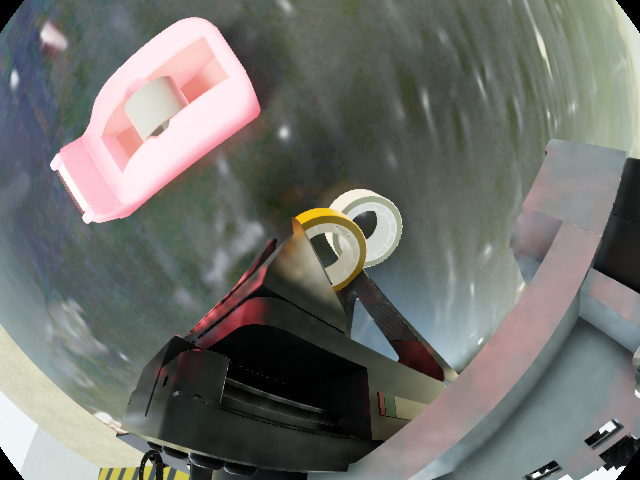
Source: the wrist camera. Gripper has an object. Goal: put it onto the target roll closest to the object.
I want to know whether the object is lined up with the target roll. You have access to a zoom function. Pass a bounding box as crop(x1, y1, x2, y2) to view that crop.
crop(170, 100, 440, 370)
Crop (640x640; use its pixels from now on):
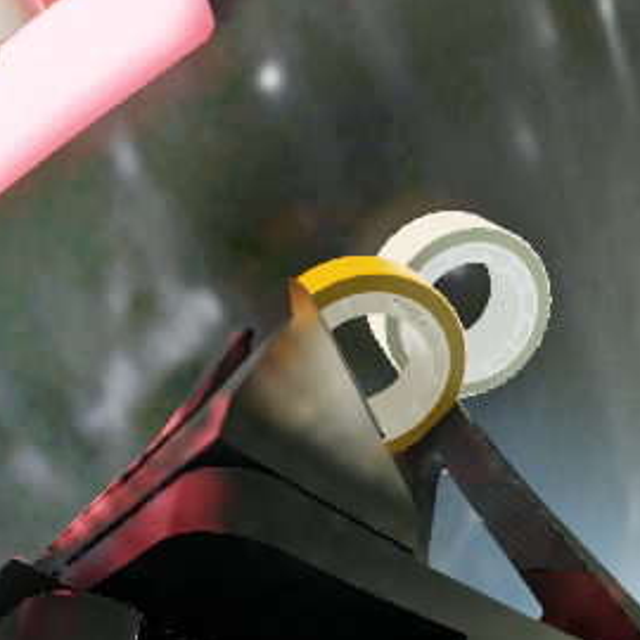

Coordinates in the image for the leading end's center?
(356, 349)

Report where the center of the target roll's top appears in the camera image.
(471, 315)

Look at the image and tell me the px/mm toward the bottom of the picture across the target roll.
4.1

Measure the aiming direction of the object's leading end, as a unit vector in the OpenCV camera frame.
[-0.22, -0.37, 0.90]

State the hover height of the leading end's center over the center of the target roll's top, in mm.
1.0 mm

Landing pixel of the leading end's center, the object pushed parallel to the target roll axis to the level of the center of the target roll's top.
(355, 347)

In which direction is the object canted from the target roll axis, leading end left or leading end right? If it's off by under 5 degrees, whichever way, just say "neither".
neither

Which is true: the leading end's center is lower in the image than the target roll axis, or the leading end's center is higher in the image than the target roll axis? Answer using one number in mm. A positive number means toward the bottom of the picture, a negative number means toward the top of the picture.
5.4

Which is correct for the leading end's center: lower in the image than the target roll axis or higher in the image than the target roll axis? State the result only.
Lower
